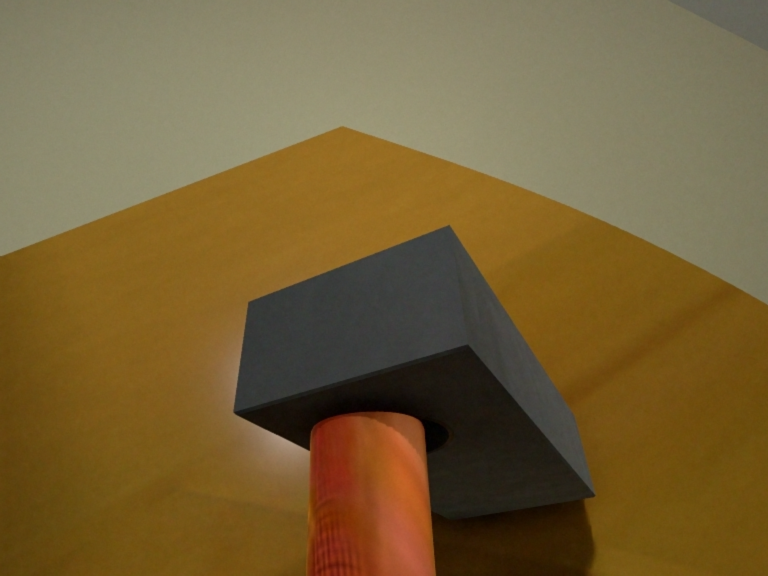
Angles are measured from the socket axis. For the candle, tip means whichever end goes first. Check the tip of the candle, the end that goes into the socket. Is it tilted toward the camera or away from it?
Toward the camera
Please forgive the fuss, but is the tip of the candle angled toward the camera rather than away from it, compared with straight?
Yes
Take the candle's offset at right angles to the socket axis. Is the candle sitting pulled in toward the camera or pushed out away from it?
Pulled in toward the camera, 12.6 mm.
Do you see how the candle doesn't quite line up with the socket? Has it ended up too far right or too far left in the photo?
It's ended up too far left.
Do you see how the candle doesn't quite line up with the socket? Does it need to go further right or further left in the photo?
It needs to go further right.
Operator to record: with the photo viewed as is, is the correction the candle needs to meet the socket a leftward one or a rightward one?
Rightward
